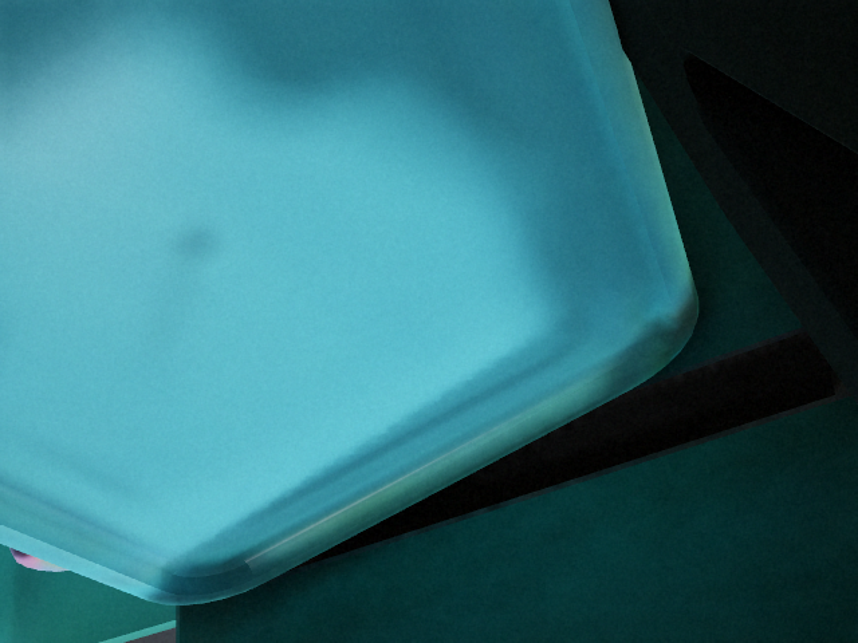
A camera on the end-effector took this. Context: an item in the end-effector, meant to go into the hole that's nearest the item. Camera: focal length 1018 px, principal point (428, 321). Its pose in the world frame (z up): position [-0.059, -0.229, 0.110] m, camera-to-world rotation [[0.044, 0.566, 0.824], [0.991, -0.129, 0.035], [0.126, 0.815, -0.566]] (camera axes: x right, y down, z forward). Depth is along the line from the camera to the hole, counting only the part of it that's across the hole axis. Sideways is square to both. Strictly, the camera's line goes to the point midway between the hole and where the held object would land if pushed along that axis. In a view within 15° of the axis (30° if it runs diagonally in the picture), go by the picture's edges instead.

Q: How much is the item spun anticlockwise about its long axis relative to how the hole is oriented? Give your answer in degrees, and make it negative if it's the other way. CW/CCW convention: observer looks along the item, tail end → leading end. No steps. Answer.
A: +11.5
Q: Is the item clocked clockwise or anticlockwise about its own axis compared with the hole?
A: Anticlockwise
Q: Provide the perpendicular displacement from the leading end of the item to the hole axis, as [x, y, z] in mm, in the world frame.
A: [-3.6, 9.1, 1.3]
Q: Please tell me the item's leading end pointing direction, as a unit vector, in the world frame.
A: [0.95, 0.32, -0.05]
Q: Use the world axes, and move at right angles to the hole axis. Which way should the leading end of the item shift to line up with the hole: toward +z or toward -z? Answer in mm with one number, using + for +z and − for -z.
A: +1.3
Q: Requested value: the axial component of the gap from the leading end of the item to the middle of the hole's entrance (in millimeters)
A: 2.1 mm
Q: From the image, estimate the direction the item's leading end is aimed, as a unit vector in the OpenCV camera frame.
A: [0.35, 0.45, 0.82]
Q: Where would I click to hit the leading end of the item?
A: (438, 468)
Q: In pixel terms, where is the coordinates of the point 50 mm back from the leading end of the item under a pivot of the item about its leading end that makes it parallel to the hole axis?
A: (180, 234)
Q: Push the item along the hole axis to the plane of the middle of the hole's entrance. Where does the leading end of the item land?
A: (445, 474)
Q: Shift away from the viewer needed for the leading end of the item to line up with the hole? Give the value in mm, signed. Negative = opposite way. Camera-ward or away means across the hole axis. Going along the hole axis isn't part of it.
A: -6.3
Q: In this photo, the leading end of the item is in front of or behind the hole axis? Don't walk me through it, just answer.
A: Behind
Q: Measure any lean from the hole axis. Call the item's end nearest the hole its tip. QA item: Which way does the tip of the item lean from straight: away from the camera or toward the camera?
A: The tip leans 4.2° away from the camera.
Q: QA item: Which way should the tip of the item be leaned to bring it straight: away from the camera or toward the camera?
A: The tip should be leaned 4.2° toward the camera.
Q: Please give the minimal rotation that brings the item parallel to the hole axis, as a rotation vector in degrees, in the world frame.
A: [1, -3, 3]
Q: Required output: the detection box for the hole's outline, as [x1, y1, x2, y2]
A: [258, 327, 839, 572]
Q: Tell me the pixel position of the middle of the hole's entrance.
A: (524, 460)
